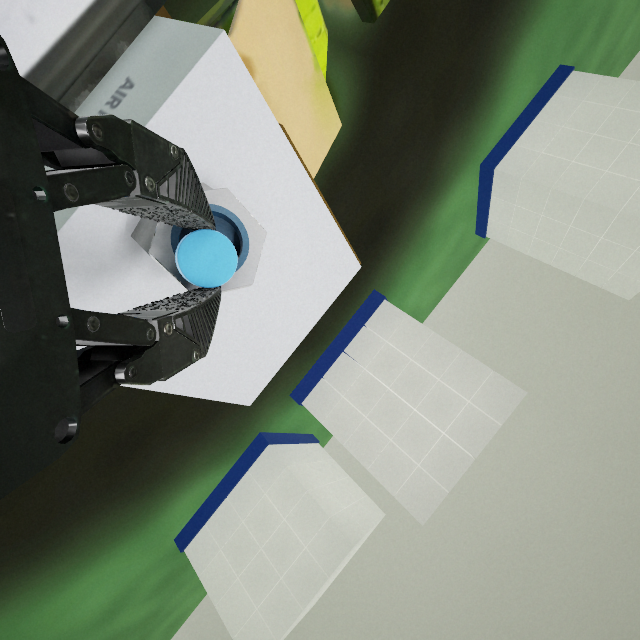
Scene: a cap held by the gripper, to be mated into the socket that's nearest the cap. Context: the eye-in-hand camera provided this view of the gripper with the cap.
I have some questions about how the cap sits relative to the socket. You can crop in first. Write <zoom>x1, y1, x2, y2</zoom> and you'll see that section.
<zoom>140, 180, 300, 340</zoom>
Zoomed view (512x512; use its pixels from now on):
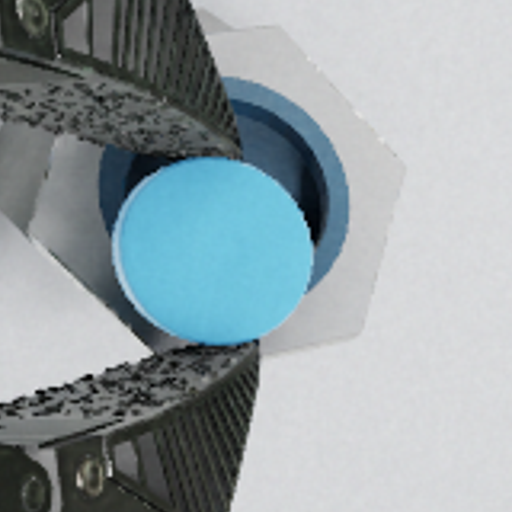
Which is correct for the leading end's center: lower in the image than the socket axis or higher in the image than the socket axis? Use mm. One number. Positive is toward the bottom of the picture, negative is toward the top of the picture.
+13.2
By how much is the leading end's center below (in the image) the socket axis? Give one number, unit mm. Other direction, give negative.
+13.2
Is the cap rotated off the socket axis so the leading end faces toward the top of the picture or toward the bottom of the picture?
Up
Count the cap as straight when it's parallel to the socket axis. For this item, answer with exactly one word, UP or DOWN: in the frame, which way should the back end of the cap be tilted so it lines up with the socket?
UP
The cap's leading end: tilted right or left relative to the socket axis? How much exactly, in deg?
Left, 3°
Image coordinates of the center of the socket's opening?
[229, 196]
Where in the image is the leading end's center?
[210, 253]
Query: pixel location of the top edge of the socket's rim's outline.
[229, 98]
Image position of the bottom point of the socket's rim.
[229, 295]
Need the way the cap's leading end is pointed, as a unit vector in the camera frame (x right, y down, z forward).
[-0.42, -0.16, 0.90]
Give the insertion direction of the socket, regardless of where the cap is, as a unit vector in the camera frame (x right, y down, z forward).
[-0.37, 0.00, 0.93]
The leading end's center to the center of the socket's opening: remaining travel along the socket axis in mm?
Unclear when looking along the axis: probably 0 to 13 mm. A side view would help.
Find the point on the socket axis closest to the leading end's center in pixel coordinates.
[233, 185]
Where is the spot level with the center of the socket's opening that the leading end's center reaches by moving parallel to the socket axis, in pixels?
[207, 262]
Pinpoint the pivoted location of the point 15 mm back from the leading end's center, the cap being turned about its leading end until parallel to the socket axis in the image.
[214, 238]
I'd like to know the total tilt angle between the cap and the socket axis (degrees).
9°
